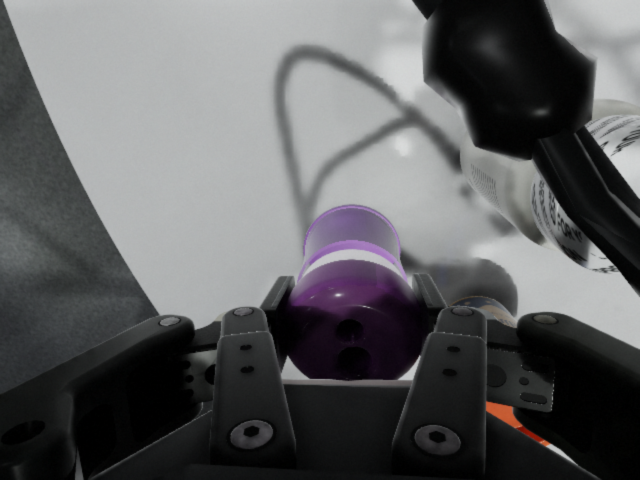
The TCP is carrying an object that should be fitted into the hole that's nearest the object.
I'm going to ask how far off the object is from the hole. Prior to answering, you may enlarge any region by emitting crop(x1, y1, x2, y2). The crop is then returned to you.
crop(240, 180, 430, 370)
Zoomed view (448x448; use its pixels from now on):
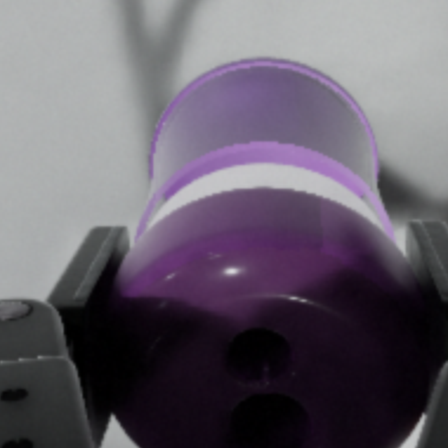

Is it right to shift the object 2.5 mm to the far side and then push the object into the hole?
Not yet. Swing the object's back end 6° to the near side, pivoting on its leading end. Then make that move, and push it straight in.

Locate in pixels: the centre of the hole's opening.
(263, 264)

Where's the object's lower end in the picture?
(264, 274)

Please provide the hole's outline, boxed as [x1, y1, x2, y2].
[140, 149, 388, 368]

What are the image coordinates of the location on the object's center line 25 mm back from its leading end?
(264, 383)

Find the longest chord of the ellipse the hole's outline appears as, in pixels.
250 px

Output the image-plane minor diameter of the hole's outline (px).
219 px

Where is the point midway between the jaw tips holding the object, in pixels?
(266, 283)

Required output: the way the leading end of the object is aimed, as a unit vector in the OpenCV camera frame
[0.07, -0.46, 0.89]

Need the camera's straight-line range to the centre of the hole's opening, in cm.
16.4 cm

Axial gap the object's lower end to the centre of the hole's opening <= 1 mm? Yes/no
No

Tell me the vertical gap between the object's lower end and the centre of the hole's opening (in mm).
8.2 mm

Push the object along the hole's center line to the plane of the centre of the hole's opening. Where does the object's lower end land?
(264, 250)

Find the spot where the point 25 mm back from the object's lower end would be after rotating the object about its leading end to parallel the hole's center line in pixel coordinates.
(266, 367)
